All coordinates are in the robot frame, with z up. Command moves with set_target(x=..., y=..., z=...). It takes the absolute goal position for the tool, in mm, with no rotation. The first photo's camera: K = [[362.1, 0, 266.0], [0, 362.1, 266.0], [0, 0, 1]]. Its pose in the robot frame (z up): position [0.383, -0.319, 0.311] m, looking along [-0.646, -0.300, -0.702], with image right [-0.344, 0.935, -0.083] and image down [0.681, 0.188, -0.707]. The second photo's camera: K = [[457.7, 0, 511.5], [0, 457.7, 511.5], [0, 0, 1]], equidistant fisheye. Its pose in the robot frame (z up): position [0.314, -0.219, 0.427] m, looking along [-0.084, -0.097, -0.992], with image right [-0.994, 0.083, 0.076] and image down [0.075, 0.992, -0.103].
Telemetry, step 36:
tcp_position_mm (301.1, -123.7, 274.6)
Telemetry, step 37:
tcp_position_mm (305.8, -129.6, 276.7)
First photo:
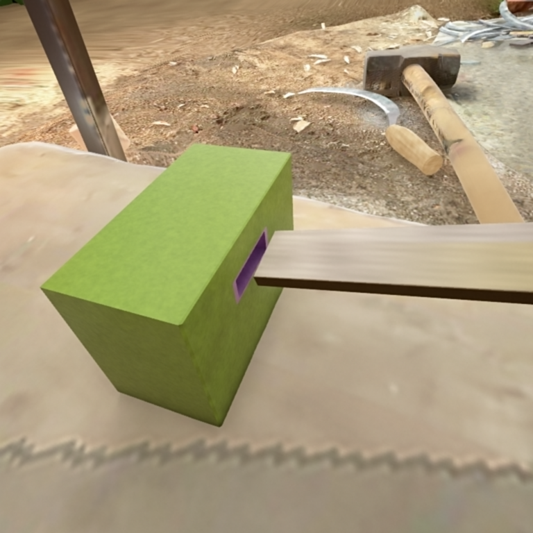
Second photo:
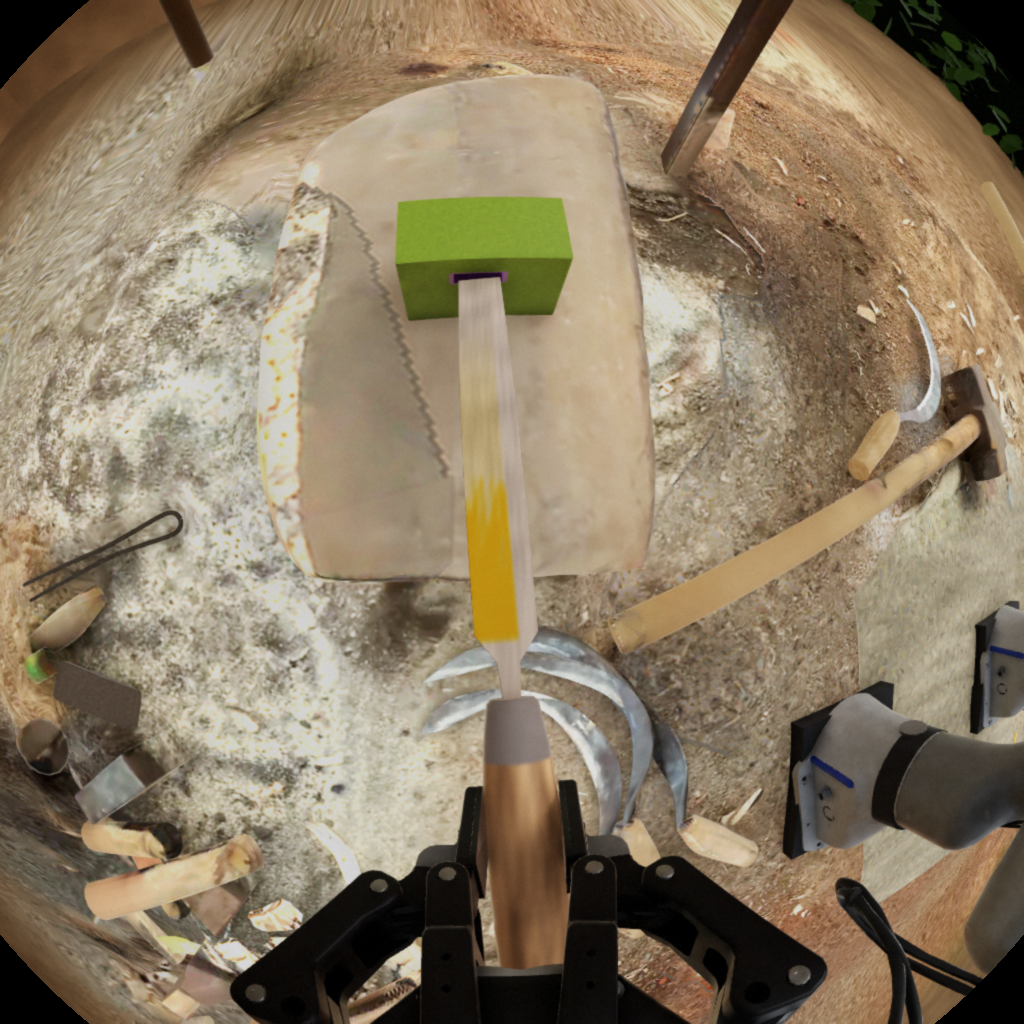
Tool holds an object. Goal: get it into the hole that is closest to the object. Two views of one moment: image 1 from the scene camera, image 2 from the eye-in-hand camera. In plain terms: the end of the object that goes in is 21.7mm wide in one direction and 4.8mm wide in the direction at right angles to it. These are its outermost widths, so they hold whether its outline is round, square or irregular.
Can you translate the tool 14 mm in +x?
set_target(x=319.8, y=-129.6, z=276.7)
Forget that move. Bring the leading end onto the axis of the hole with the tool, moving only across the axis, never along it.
set_target(x=306.0, y=-129.6, z=272.6)
